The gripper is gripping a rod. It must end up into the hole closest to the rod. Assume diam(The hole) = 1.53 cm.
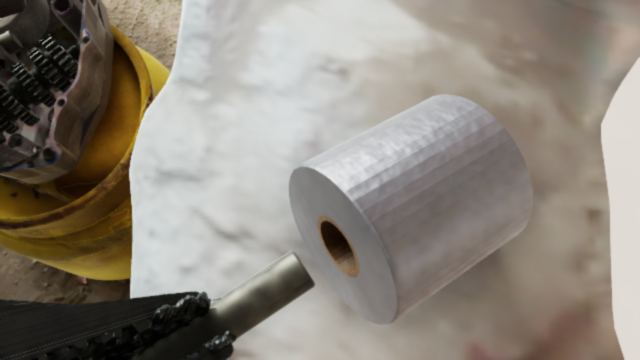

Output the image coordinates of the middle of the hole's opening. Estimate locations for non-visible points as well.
(337, 246)
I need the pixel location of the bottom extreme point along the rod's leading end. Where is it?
(316, 285)
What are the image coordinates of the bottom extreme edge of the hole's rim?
(352, 272)
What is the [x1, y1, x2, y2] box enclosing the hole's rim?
[320, 220, 355, 272]
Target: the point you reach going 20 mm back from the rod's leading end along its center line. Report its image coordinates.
(237, 311)
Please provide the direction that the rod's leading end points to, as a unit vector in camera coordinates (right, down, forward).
[0.83, -0.54, 0.12]
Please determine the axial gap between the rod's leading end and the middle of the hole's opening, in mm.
10.8
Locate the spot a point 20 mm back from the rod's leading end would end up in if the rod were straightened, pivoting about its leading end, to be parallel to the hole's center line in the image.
(236, 308)
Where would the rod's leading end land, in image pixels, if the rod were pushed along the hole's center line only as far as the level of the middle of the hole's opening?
(338, 246)
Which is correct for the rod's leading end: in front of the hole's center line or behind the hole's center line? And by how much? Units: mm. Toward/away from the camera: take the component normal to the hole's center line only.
0.4 mm in front
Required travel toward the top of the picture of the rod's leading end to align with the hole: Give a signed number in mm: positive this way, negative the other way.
+0.1
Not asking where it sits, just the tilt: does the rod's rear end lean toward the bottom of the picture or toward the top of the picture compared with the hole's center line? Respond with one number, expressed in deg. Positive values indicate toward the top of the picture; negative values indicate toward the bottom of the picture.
-2
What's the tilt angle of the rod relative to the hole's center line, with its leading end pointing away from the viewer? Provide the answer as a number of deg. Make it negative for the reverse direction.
-17
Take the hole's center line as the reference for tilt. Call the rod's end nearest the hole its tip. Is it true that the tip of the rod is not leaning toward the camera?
No
